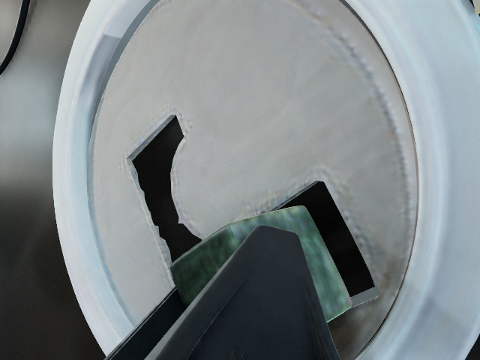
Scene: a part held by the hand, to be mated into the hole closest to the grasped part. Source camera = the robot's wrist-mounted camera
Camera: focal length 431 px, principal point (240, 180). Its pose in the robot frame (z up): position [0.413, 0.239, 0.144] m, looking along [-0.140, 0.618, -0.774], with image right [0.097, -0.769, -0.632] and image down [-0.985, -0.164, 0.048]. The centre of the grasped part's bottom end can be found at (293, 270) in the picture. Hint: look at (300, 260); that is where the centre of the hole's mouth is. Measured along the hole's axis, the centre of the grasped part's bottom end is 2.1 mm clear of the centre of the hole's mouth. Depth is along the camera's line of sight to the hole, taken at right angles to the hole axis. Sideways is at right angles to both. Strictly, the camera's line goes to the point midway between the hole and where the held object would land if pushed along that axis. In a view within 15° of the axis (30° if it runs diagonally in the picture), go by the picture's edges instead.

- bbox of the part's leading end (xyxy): [242, 201, 357, 332]
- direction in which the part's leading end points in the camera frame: [0.71, -0.11, 0.70]
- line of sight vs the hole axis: 34 deg
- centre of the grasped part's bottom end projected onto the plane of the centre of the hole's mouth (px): (297, 268)
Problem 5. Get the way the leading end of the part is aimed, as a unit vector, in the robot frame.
[0.08, -0.10, -0.99]
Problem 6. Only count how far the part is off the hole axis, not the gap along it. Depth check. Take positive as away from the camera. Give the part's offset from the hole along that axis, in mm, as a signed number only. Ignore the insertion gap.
+2.0
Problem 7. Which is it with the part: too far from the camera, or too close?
Too far from the camera, 2.0 mm.
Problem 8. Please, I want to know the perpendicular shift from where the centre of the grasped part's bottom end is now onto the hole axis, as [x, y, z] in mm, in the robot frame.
[2.7, -0.6, 0.0]
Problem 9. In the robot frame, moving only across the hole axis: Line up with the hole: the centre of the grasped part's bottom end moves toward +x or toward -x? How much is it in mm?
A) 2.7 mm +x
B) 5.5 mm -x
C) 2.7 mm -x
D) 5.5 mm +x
A
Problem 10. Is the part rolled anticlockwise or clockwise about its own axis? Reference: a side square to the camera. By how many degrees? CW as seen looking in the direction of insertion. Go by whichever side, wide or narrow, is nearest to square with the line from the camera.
anticlockwise, 3 deg
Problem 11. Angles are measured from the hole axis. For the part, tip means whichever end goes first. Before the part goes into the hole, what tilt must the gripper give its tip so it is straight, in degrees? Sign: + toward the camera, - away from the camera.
-7°
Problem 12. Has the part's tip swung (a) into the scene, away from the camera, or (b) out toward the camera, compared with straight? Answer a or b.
b
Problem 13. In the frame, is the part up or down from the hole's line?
It's down from the line in the frame.
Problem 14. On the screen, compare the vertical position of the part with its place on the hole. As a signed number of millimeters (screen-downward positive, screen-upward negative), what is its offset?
+1.9 mm
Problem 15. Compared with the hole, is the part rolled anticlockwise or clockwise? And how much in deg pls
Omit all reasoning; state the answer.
clockwise, 1 deg
